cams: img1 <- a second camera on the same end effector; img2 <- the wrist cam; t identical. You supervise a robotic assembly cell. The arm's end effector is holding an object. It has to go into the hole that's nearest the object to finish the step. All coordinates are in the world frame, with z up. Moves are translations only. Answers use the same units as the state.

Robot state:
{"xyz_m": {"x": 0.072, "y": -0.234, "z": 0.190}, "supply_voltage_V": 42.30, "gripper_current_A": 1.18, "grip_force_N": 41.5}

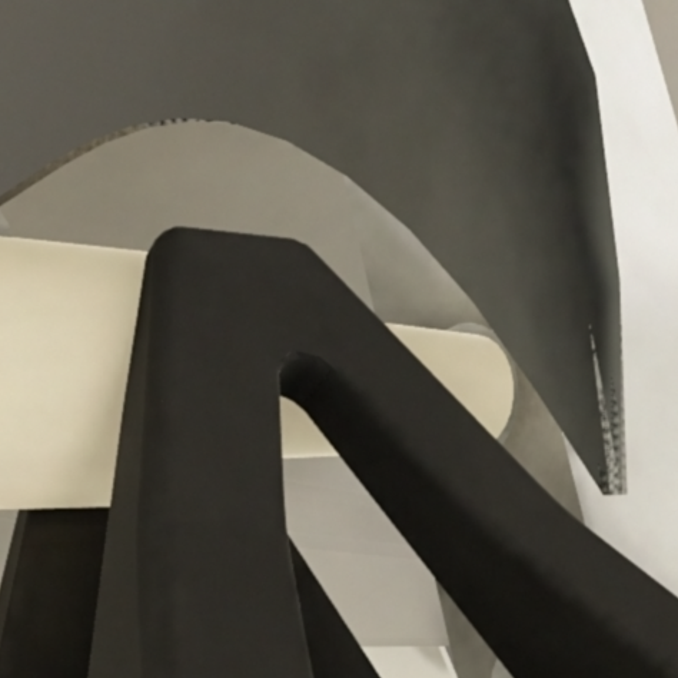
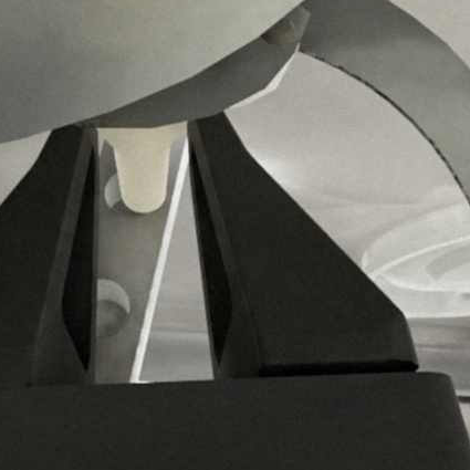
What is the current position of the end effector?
{"x": 0.072, "y": -0.234, "z": 0.190}

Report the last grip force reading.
41.5 N
